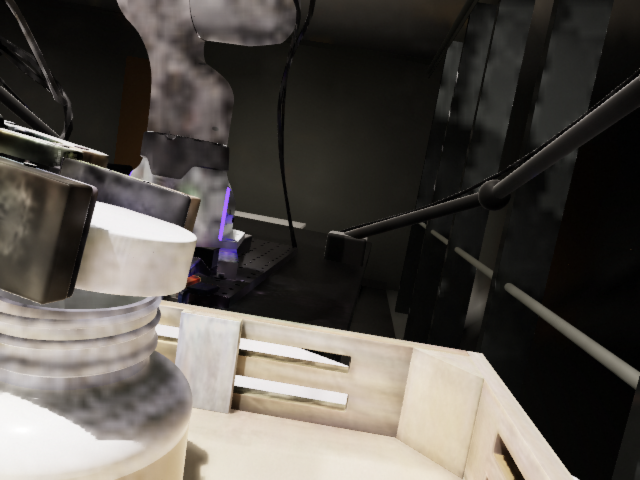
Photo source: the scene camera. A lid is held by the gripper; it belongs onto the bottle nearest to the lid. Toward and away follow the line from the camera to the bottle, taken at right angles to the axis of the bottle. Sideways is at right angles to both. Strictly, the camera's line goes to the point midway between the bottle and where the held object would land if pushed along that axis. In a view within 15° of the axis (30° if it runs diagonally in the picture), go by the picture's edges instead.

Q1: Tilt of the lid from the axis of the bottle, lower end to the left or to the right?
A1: left

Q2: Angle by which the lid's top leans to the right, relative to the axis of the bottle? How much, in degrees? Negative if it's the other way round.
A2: 8

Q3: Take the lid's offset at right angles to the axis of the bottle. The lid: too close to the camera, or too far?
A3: Too close

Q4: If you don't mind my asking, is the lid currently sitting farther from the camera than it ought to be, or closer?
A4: closer

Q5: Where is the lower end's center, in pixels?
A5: [94, 265]

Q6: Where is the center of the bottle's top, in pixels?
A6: [78, 287]

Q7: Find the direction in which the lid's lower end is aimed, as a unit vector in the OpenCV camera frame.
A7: [-0.28, 0.96, 0.08]

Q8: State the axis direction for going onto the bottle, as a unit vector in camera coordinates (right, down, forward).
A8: [-0.15, 0.98, 0.14]

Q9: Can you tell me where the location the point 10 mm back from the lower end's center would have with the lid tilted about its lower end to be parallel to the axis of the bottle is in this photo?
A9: [98, 221]

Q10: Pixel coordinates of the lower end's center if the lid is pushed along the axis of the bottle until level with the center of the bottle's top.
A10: [92, 290]
